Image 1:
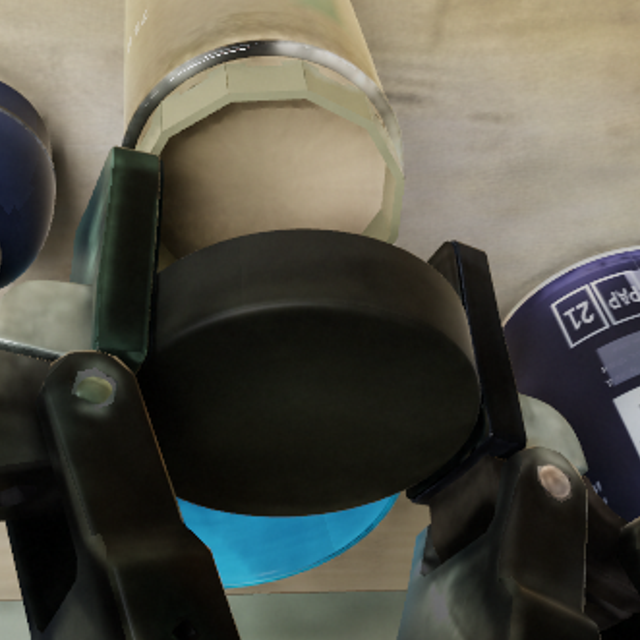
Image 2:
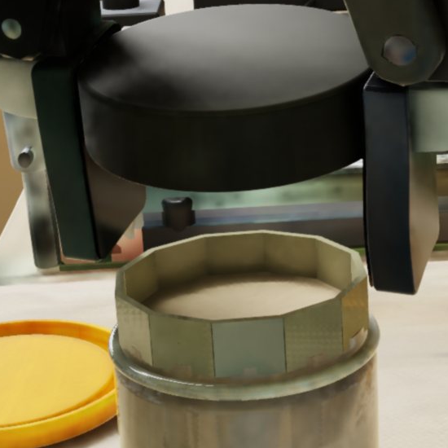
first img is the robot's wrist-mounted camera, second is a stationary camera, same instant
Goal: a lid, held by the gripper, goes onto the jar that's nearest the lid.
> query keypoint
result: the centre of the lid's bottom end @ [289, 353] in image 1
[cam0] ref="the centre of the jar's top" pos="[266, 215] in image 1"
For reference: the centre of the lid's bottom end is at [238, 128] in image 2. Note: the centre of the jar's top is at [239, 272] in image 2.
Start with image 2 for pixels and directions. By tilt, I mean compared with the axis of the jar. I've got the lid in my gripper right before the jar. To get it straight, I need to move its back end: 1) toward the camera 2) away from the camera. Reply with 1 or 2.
2
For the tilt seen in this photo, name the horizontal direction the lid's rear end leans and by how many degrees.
Left, 2°
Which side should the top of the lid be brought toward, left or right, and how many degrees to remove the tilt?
Right, 2°
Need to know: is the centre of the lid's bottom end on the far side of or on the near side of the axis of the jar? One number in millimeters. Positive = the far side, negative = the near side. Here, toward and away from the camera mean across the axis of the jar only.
-4.9
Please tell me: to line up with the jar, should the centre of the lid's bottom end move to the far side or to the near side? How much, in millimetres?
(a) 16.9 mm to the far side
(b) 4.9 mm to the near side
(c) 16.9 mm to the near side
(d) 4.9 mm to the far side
d
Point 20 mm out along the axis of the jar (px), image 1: [277, 294]
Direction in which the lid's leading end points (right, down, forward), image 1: [-0.01, -0.79, 0.62]
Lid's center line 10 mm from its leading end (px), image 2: [233, 71]
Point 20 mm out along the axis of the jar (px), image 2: [232, 162]
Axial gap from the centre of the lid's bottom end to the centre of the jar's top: 27.2 mm
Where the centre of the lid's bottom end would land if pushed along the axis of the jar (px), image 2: [248, 282]
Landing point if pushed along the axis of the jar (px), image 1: [273, 239]
